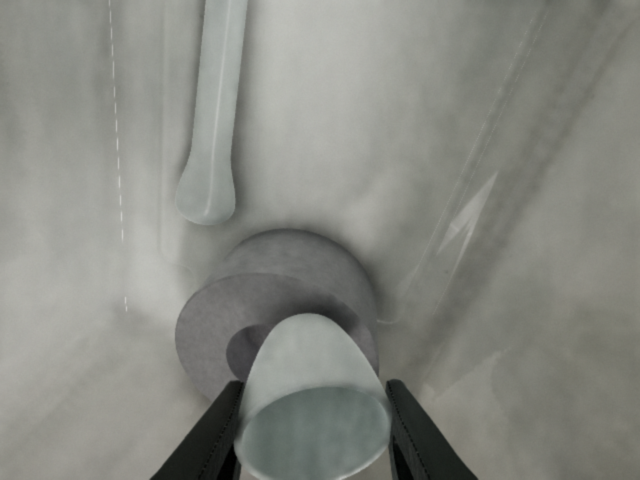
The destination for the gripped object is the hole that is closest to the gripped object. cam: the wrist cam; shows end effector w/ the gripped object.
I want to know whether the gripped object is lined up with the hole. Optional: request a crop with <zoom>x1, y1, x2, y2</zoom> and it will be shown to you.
<zoom>190, 180, 490, 480</zoom>
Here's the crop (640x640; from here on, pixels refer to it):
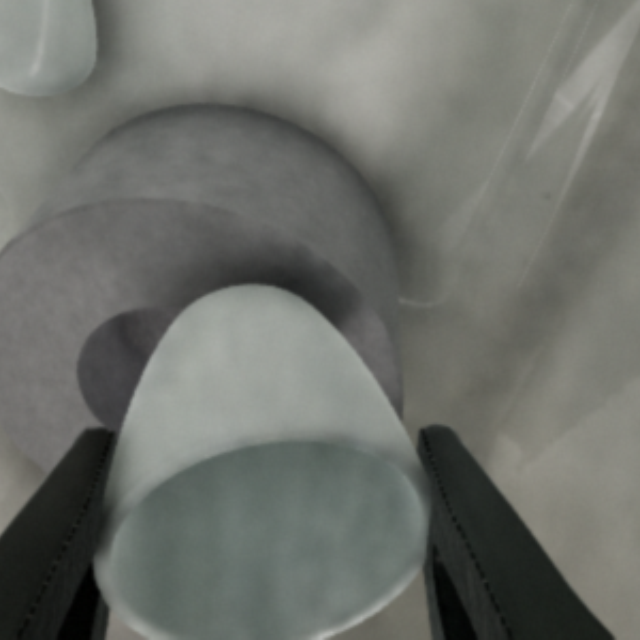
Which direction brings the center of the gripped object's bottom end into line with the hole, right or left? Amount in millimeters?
9.4 mm left
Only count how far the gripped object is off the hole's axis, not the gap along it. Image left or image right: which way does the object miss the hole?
Image right
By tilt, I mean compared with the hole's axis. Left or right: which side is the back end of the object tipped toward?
Right
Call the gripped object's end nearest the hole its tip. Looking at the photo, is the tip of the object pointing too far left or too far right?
It's pointing too far left.
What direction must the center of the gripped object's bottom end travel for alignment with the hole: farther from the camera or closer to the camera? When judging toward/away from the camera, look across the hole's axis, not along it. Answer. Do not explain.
farther
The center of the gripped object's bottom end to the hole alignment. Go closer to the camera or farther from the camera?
farther
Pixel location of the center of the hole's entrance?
(178, 390)
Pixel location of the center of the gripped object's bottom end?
(244, 344)
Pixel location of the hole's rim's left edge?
(77, 360)
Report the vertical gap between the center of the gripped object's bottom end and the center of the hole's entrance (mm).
4.9
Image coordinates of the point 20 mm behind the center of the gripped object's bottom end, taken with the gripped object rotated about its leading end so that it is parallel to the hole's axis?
(221, 438)
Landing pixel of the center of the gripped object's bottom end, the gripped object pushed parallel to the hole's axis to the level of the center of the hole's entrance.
(249, 325)
